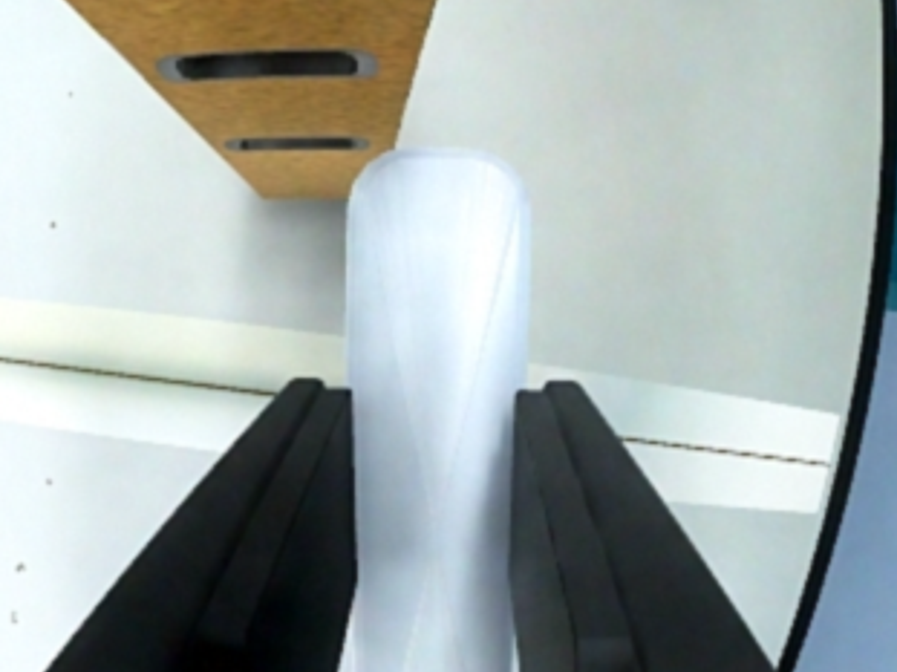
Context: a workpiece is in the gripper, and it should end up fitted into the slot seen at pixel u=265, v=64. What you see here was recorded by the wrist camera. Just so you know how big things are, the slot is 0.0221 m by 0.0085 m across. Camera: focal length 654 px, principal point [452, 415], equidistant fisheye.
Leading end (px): [441, 149]
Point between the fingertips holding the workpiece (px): [433, 478]
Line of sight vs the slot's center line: 70 degrees
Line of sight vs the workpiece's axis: 76 degrees
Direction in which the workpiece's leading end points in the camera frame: [0.02, -0.99, -0.16]
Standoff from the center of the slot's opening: 11.3 mm
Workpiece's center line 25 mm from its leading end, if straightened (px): [437, 368]
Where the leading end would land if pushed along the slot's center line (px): [443, 57]
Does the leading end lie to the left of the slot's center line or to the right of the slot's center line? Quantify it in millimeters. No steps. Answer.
20.7 mm right
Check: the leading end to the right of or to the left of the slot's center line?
Right
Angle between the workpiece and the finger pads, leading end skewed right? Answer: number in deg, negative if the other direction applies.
+1
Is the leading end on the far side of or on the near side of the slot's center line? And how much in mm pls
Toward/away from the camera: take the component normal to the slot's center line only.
3.9 mm to the near side
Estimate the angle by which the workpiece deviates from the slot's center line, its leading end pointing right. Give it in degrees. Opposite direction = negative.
0
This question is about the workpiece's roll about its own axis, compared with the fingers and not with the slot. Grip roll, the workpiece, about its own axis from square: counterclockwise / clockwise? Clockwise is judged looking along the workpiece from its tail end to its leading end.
Clockwise
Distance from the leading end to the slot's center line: 21.1 mm
